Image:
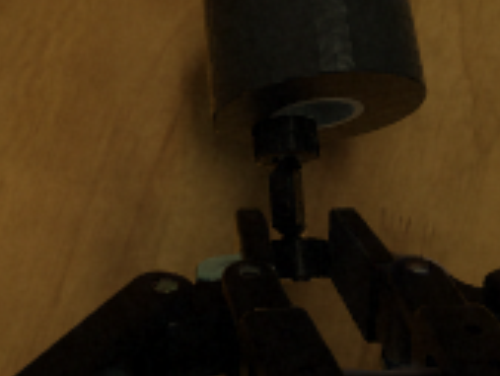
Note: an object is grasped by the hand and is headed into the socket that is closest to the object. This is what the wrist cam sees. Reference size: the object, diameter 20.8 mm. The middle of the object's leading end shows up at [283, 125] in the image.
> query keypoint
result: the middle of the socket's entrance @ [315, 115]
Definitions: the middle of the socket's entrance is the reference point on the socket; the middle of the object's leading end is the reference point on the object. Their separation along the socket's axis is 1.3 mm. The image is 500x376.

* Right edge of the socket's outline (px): [355, 110]
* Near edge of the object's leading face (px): [281, 114]
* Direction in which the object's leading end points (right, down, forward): [-0.03, -0.96, 0.28]
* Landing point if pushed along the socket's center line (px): [283, 121]
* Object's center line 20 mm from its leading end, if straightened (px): [290, 185]
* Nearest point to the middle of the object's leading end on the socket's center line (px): [316, 119]
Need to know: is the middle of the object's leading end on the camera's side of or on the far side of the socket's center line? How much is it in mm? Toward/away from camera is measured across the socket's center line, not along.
Unclear from this view: probably between 4.0 mm to the camera's side and 9.0 mm to the far side. A closer look or another angle would help.
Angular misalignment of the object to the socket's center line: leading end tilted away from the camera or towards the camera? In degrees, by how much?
Away, 1°
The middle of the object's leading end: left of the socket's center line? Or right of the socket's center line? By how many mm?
Left, 10.3 mm
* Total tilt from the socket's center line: 2°
